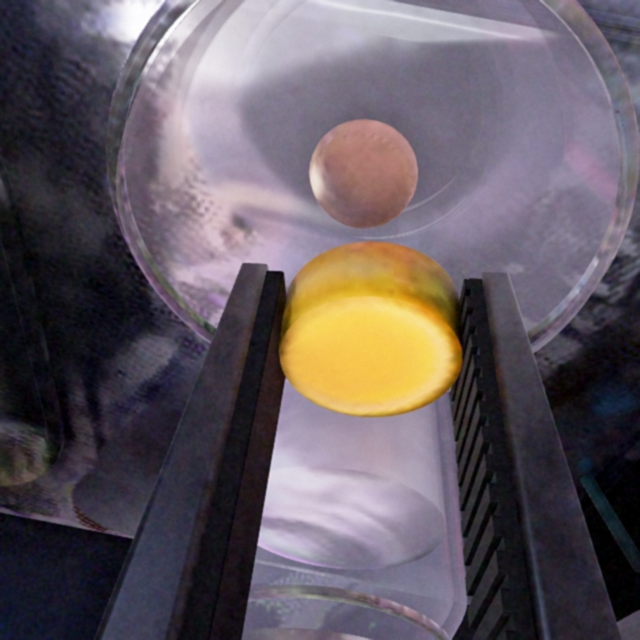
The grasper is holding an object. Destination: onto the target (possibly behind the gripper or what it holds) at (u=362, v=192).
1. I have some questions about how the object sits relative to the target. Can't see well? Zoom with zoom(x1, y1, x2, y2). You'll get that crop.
zoom(150, 60, 470, 380)
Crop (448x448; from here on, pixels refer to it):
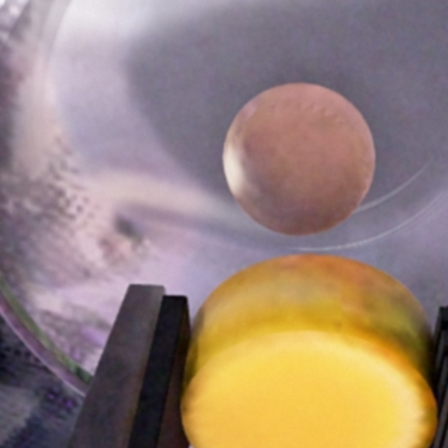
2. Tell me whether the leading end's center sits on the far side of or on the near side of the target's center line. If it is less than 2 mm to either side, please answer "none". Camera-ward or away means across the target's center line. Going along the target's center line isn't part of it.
far side
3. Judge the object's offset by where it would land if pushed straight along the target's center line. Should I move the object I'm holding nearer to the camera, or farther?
I should move it nearer.
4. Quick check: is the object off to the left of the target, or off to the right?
It's off to the right.
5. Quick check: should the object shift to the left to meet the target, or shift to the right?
It should shift to the left.
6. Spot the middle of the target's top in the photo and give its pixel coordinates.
(297, 184)
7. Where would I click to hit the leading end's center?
(309, 345)
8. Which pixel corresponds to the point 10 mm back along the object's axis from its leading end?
(306, 399)
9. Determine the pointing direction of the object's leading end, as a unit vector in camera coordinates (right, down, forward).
[0.11, -0.69, 0.72]
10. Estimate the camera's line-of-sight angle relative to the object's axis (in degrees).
42.5
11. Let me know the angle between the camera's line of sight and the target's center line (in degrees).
29.8
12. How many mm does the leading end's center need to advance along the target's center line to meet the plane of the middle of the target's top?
29 mm
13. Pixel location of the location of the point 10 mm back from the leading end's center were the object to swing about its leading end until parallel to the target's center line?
(305, 397)
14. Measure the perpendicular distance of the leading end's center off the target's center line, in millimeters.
8
